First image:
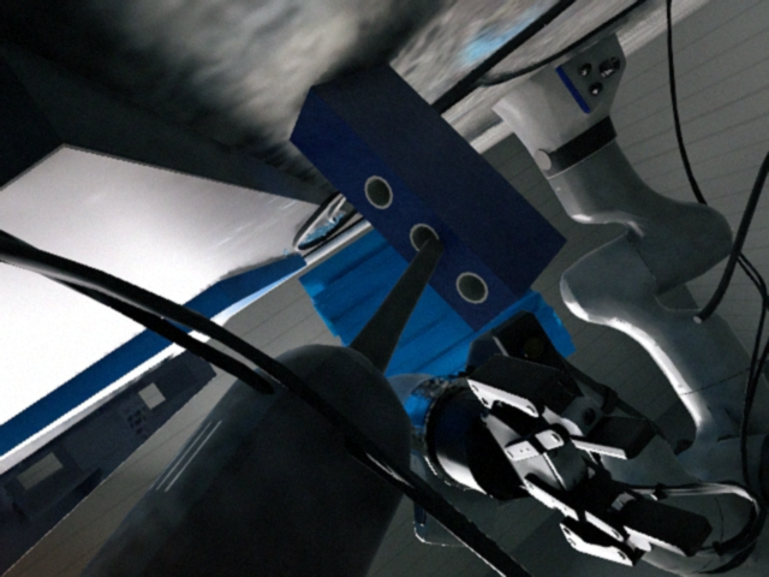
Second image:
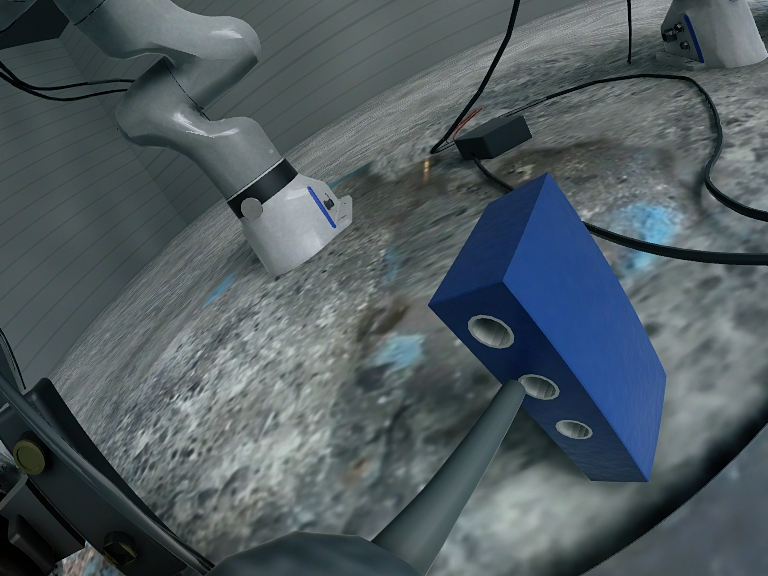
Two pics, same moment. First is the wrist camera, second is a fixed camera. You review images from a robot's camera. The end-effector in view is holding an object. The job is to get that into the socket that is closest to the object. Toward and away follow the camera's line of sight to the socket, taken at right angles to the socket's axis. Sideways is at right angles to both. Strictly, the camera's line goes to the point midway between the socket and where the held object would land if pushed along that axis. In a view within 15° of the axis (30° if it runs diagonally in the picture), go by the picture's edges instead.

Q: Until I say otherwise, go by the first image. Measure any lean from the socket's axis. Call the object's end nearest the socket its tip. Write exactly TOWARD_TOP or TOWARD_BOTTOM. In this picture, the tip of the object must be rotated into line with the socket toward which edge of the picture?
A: TOWARD_BOTTOM
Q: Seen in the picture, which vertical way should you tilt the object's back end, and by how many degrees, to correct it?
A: Up, 14.2°
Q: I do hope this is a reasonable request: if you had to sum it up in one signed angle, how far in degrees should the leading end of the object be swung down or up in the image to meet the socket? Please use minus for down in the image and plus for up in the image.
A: -14.2°
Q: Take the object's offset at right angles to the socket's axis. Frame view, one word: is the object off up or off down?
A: down
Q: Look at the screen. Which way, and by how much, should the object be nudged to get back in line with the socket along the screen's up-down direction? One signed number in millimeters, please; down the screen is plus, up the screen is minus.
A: -4.3 mm
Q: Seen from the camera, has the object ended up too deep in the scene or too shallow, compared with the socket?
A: Too shallow
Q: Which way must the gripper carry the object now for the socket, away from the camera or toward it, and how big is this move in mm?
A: Away from the camera, 5.3 mm.
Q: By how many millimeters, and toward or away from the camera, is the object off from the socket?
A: 5.3 mm toward the camera.
